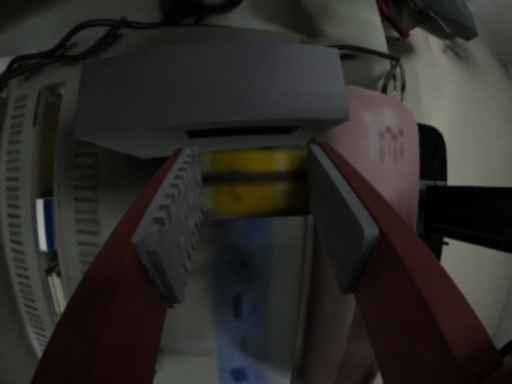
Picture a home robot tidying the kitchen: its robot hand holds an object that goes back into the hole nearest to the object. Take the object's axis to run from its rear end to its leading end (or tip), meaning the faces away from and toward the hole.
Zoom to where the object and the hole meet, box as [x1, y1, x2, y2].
[130, 50, 390, 310]
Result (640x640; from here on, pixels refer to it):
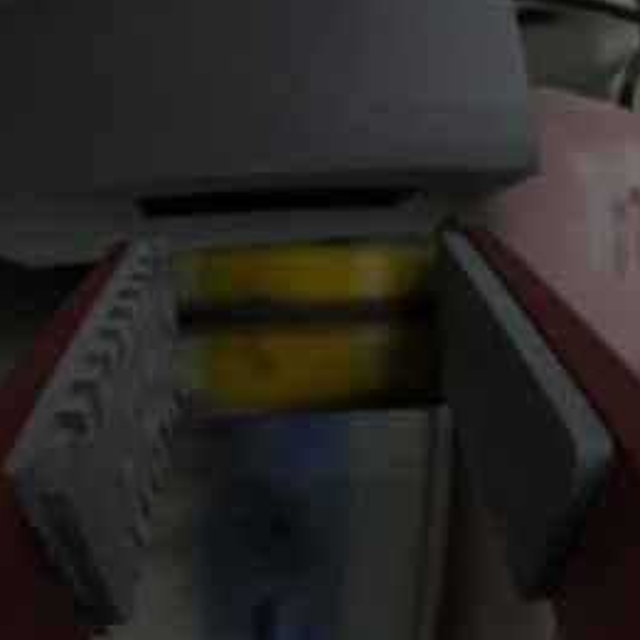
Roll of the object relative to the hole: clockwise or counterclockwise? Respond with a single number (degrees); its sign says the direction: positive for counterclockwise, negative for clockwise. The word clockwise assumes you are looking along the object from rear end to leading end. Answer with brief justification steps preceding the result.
Across its leading end, its midline runs from [178, 258] to [427, 239]
Matched to the hole, that would run from [175, 254] to [423, 243]
So it's rolled about 9° counterclockwise
=> 9
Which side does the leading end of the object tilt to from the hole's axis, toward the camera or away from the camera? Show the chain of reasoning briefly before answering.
If it were straight, the object would be seen about 82° from end-on
It's seen about 78° from end-on
Its rear end leans 82 - 78 = 4° toward the camera, so its leading end points away from the camera
=> away
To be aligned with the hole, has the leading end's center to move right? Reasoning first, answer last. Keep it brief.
Leading end at [302, 247], hole at [275, 200]
Gap along the axis ≈ 6.8 mm
Pushed straight in, it lands at [299, 199]
Its miss has a component of 24.1 px right
Scale that way ≈ 7.25 px/mm
Offset = 24.1 / 7.25 = 3.3 mm
=> no
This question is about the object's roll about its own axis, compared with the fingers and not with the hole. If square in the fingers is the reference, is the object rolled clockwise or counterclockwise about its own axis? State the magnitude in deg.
counterclockwise, 3 deg
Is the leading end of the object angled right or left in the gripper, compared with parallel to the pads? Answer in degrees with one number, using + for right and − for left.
-2
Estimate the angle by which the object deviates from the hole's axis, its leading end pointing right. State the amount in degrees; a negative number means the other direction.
0
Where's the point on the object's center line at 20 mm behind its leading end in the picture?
[312, 393]
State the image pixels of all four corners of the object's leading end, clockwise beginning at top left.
[168, 251], [434, 230], [421, 246], [187, 264]
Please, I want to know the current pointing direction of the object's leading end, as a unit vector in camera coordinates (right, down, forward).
[-0.07, -1.00, 0.03]
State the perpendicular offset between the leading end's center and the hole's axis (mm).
3.3 mm
